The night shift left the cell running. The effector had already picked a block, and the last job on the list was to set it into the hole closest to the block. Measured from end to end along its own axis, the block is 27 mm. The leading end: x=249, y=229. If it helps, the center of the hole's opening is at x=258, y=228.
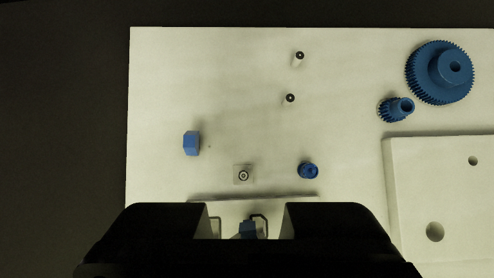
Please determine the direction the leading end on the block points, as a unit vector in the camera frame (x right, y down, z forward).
[0.01, 0.01, 1.00]

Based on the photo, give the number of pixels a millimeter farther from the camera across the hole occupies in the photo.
1.2

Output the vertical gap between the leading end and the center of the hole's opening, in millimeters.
3 mm

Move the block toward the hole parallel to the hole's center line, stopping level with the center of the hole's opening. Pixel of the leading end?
x=248, y=228

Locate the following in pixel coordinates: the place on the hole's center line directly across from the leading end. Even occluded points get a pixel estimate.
x=259, y=230

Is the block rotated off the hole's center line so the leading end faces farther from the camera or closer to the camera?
Closer

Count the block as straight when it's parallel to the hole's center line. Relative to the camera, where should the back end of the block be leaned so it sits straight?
Toward the camera

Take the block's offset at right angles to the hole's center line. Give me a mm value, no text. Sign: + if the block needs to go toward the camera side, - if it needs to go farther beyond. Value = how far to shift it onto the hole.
-3

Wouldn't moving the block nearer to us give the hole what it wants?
No

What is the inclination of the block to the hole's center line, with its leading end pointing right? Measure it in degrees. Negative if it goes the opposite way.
5

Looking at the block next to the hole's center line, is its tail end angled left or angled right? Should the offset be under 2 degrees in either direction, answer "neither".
Left
